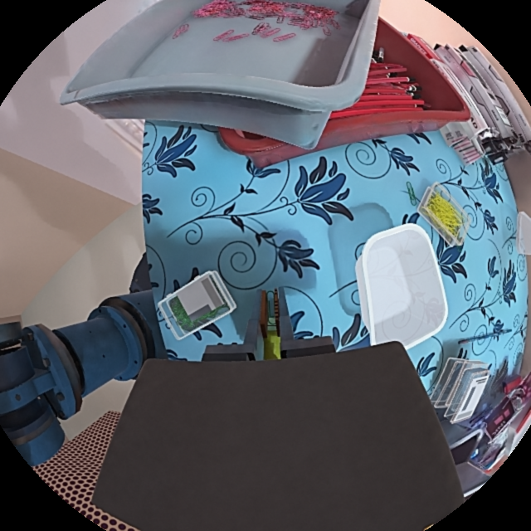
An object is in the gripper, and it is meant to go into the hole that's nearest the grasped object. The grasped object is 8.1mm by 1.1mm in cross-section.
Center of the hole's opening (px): (270, 325)
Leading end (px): (272, 324)
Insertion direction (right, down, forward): [0.00, 1.00, -0.01]
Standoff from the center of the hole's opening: 1 mm
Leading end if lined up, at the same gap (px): (270, 324)
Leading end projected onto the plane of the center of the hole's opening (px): (272, 326)

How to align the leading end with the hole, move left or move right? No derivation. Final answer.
Left

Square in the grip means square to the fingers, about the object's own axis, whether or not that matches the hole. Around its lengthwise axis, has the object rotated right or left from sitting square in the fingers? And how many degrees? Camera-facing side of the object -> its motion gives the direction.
Can't tell exactly from this view: somewhere between 23° left and 25° right. A closer look or another angle would help.

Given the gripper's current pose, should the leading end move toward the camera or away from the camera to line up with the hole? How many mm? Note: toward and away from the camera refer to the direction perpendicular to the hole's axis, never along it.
Hard to tell from this view: somewhere between 2 mm toward and 11 mm away. I'd look again from closer, or from another side.

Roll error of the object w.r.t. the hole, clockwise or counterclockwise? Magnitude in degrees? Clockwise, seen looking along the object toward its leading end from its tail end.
Can't tell exactly from this view: probably between 34° clockwise and 13° counterclockwise. I'd look again from closer, or from another side.
